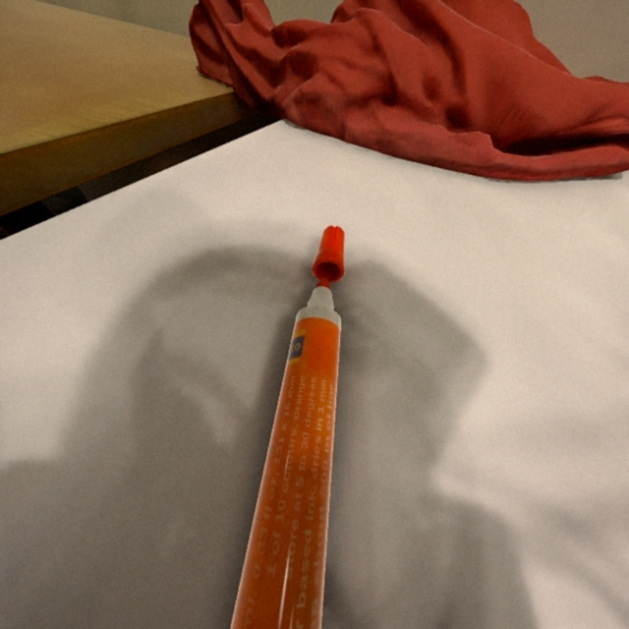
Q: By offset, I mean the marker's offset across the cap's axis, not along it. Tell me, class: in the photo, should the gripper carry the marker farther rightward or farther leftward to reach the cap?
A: It should carry it farther rightward.
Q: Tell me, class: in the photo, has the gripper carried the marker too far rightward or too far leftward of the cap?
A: It has carried it too far leftward.
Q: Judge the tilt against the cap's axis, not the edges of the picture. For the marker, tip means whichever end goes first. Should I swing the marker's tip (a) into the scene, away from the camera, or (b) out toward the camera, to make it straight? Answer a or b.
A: b
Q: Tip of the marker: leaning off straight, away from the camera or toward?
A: Away
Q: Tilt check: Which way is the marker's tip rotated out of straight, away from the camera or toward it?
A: The tip is rotated 2° away from the camera.
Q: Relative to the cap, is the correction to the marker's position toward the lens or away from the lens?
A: Away from the lens
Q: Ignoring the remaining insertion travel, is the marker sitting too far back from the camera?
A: No.
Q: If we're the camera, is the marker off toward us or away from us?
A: toward us
